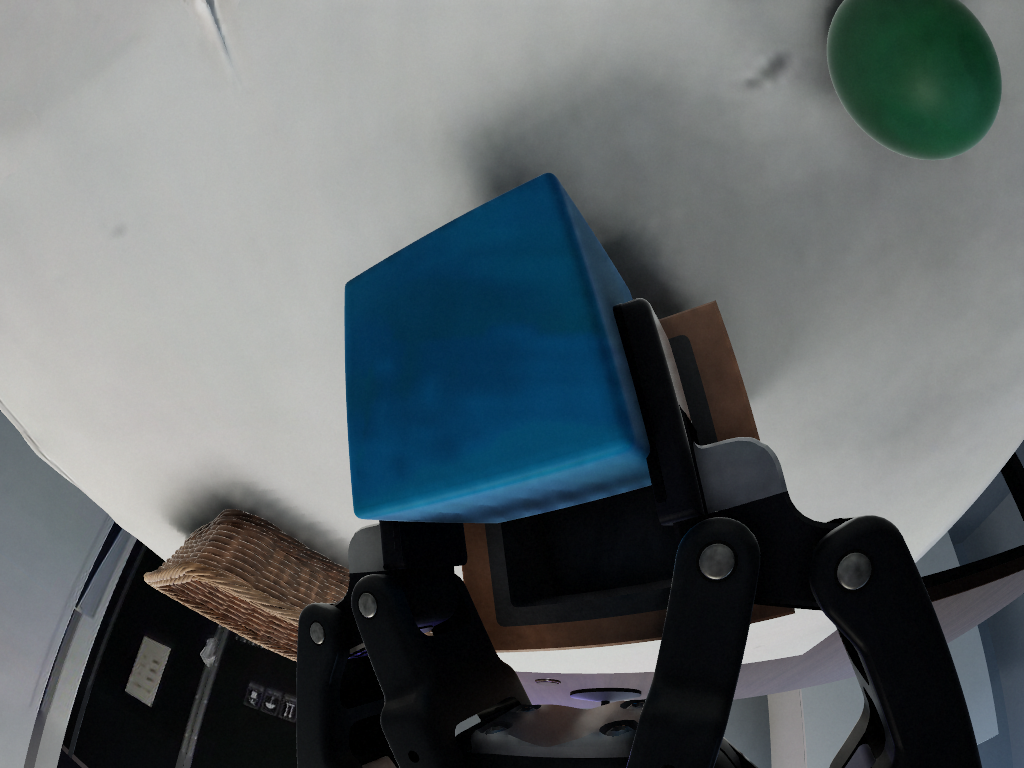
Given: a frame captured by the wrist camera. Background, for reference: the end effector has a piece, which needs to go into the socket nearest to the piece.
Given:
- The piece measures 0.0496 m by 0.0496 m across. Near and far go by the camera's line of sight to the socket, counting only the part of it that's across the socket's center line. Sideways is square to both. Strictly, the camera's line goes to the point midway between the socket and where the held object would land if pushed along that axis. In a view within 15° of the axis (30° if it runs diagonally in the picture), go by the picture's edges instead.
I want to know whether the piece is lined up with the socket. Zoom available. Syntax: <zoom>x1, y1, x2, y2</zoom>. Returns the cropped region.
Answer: <zoom>310, 130, 900, 720</zoom>
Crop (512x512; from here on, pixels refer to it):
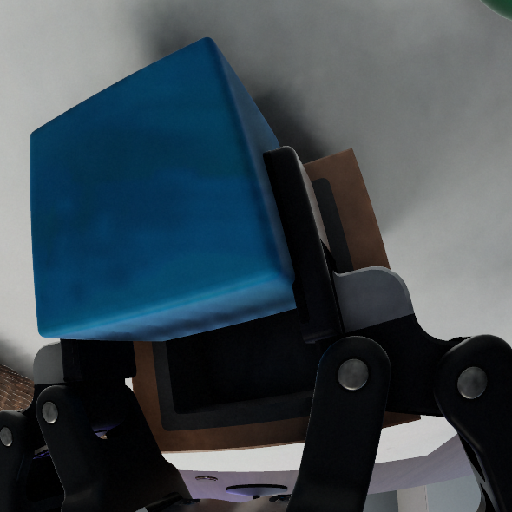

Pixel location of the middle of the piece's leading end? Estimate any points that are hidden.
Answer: (220, 240)

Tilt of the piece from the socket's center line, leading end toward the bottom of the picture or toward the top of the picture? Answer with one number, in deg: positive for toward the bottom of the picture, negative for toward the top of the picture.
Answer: -1

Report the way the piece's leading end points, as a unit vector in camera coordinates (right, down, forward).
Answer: [0.47, 0.25, 0.84]

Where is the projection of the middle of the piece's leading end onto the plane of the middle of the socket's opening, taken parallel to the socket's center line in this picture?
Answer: (223, 242)

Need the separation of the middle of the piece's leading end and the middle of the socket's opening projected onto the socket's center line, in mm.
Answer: 2.8

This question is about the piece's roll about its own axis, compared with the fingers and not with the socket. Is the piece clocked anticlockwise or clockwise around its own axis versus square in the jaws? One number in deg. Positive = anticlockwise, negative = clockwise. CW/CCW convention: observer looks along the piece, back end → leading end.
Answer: 1

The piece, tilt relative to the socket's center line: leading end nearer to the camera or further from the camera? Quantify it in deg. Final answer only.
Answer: 1 degree further

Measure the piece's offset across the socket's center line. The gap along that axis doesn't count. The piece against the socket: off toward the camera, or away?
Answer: away

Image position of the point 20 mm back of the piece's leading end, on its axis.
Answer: (189, 223)

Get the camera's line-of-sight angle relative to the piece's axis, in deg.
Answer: 26

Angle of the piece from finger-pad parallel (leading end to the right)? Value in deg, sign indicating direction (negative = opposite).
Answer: 0

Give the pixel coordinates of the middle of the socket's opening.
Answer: (246, 311)

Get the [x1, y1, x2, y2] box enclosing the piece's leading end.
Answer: [137, 137, 325, 342]

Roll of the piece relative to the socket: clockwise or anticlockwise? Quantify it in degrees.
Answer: 2 degrees anticlockwise

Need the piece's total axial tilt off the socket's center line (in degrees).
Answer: 2
